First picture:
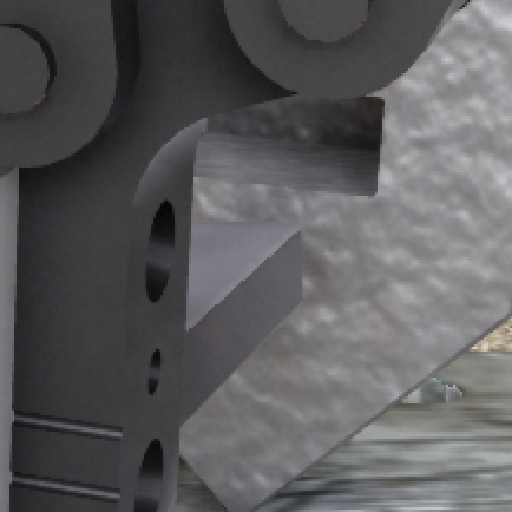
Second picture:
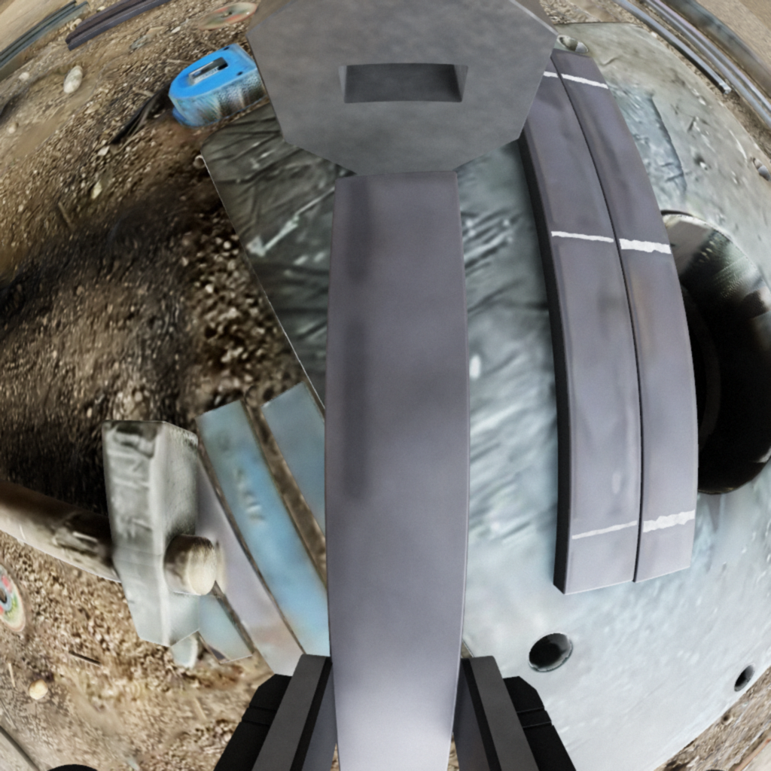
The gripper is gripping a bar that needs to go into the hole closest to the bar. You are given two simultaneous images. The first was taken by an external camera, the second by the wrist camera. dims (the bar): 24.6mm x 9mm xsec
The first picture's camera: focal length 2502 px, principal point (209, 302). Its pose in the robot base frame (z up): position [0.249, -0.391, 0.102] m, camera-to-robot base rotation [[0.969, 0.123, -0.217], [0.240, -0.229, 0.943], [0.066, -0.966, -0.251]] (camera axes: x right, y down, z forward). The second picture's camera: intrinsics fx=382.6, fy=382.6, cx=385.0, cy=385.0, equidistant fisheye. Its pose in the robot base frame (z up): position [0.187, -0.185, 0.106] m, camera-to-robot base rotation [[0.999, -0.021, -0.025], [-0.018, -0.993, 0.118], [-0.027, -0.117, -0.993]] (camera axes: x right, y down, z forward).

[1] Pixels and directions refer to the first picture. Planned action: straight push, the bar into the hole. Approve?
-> Not yet. Turn the bar 6° clockwise, as seen from its tail end. Move the bar 2.8 mm right and 9.9 mm up in the image. Then slide it straight in.
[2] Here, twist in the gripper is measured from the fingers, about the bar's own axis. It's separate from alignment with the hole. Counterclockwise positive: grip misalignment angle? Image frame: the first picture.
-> +6°
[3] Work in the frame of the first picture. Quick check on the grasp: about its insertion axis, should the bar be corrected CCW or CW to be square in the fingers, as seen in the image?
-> CW
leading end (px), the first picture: (192, 259)
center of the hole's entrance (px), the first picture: (264, 135)
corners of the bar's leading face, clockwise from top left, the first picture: (82, 216), (302, 221), (304, 303), (86, 297)
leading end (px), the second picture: (397, 184)
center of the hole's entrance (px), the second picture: (403, 82)
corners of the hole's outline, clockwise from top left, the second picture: (337, 66), (468, 65), (461, 102), (343, 103)
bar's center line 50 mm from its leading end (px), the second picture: (398, 428)
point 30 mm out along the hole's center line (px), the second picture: (410, 182)
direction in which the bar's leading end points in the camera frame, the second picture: [0.00, -0.99, 0.11]
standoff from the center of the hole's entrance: 22.7 mm
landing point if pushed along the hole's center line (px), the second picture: (393, 113)
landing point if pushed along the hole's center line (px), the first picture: (240, 218)
